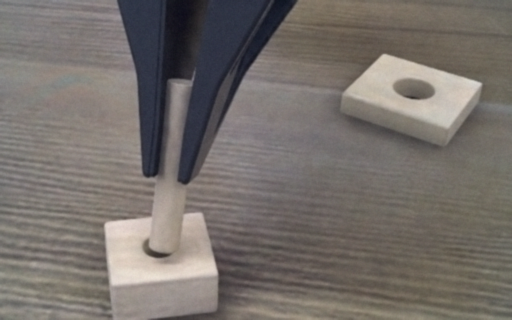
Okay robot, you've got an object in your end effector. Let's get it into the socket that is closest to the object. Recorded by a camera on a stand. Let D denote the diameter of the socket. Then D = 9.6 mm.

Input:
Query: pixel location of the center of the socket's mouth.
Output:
[159, 245]

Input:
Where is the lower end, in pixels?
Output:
[163, 248]

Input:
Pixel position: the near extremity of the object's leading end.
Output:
[164, 254]

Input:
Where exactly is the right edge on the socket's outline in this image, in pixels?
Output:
[176, 244]

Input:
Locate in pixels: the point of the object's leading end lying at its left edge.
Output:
[148, 247]

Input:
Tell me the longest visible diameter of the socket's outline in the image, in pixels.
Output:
34

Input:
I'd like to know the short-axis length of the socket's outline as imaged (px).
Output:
22

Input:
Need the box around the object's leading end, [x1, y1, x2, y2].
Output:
[148, 242, 179, 254]

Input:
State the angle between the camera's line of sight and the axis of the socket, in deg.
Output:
49

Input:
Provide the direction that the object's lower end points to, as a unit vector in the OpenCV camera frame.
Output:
[-0.13, 0.96, 0.25]

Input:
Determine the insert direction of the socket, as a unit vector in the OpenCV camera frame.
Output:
[-0.05, 0.81, 0.58]

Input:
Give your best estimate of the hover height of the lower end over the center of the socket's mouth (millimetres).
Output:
2

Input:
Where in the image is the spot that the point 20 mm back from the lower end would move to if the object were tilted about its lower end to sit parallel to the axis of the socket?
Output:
[162, 193]

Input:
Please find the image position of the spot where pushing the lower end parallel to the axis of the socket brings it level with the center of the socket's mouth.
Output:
[164, 254]

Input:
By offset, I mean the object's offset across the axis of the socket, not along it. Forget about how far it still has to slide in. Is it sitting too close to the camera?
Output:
Yes

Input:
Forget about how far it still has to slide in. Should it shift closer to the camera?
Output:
No

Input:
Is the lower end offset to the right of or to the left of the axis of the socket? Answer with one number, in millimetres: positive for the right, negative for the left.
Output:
1

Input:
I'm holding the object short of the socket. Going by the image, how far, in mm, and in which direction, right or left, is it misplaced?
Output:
1 mm, right

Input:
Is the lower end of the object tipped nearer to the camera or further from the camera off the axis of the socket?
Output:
Nearer
